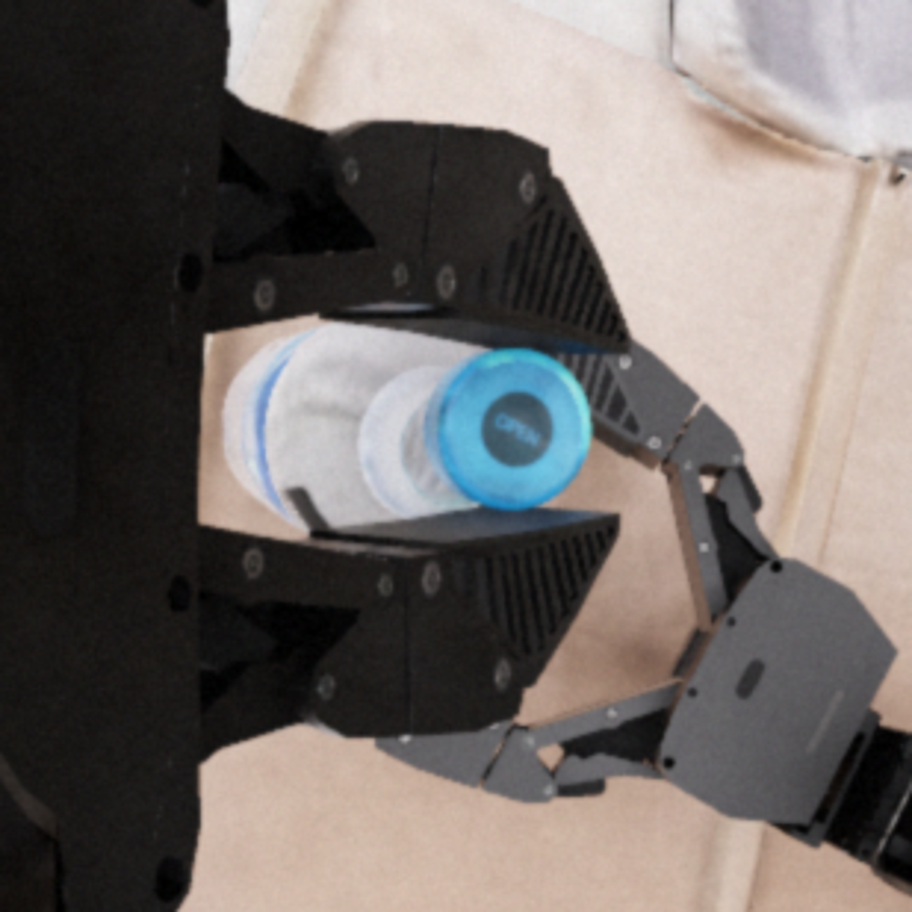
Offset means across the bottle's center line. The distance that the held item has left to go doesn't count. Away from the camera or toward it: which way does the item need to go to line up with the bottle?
toward
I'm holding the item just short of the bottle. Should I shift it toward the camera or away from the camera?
I should shift it toward the camera.
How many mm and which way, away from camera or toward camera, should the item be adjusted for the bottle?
7 mm toward the camera.
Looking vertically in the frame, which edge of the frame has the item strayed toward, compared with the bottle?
The top edge
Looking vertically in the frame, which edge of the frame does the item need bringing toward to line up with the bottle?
The bottom edge
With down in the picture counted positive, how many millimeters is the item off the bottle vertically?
-5 mm
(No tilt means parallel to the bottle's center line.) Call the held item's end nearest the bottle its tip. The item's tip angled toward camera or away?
away
